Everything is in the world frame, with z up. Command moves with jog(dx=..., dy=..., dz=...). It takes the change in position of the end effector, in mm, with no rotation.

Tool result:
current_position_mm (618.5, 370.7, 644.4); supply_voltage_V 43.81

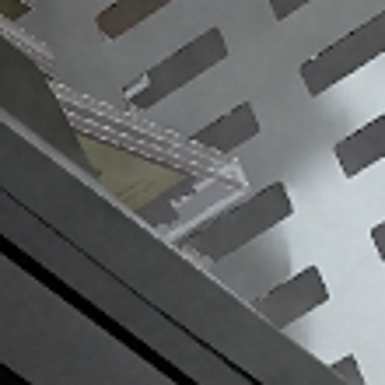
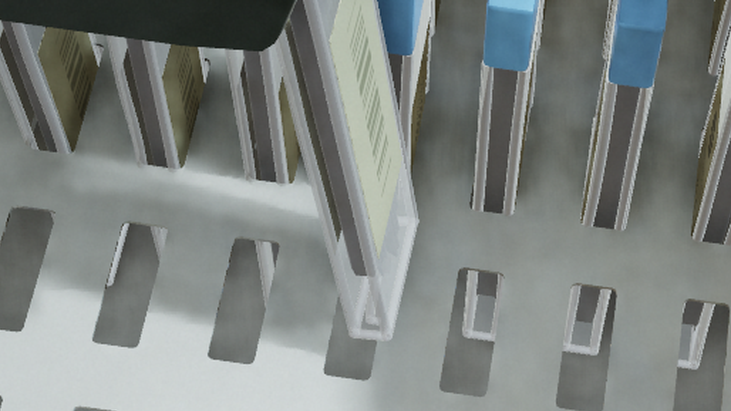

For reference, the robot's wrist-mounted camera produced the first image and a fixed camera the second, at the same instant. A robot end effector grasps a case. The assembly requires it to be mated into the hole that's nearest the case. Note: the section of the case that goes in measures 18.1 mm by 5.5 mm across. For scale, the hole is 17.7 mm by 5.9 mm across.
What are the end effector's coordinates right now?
(618.5, 370.7, 644.4)
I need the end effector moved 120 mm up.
jog(dx=0.0, dy=0.0, dz=120.0)
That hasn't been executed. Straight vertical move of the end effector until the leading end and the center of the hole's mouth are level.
jog(dx=0.0, dy=0.0, dz=-5.2)
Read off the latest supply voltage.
43.81 V
